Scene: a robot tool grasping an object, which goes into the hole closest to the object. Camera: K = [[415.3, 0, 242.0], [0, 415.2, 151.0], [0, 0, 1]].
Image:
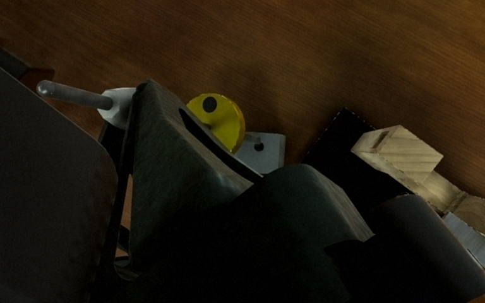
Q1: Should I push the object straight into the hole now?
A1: No. Tilt the object's back end 13° to the right and 4° toward the bottom of the picture, pivoting on its leading end. Shift the object 0.5 mm to the left and 3.5 mm toward the bottom of the picture. Then guide it straight in.
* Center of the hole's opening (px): (258, 146)
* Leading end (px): (259, 140)
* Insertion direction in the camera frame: [0.16, -0.01, 0.99]
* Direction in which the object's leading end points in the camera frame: [0.38, 0.06, 0.92]

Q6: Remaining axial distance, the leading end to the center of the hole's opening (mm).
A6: Unclear when looking along the axis: roughly 0 to 21 mm. A side view would settle it.
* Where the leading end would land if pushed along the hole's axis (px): (259, 140)
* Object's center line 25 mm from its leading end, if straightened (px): (253, 139)
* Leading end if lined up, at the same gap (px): (258, 146)
